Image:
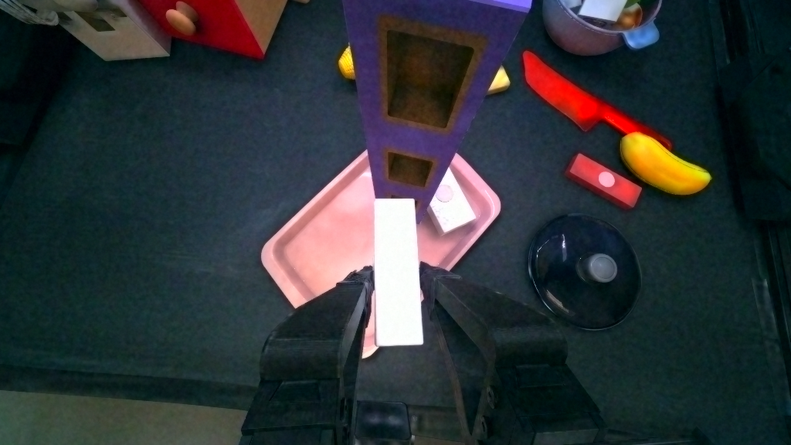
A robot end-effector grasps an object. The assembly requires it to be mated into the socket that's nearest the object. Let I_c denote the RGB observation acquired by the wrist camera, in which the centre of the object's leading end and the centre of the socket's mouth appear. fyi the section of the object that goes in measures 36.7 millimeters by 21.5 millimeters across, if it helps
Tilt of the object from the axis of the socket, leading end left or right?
Left
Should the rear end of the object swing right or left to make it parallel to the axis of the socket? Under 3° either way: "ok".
Left
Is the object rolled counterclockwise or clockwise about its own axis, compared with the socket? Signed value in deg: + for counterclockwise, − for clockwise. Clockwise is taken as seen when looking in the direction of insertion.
-1
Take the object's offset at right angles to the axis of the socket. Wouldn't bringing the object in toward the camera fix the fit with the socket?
Yes
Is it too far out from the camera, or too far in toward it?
Too far out from the camera, 2.3 mm.
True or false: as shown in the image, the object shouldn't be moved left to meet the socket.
True
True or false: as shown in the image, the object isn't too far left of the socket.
False
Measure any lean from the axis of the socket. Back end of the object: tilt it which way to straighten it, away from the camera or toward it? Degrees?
Away from the camera, 9°
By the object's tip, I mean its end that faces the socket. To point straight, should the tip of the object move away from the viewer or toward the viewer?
toward
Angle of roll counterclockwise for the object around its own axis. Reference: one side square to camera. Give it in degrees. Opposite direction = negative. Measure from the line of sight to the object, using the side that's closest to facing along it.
-3
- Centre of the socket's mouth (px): (408, 171)
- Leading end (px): (392, 211)
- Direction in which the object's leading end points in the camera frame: [-0.03, -0.94, 0.35]
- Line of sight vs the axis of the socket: 67°
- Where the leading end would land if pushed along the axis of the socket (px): (402, 171)
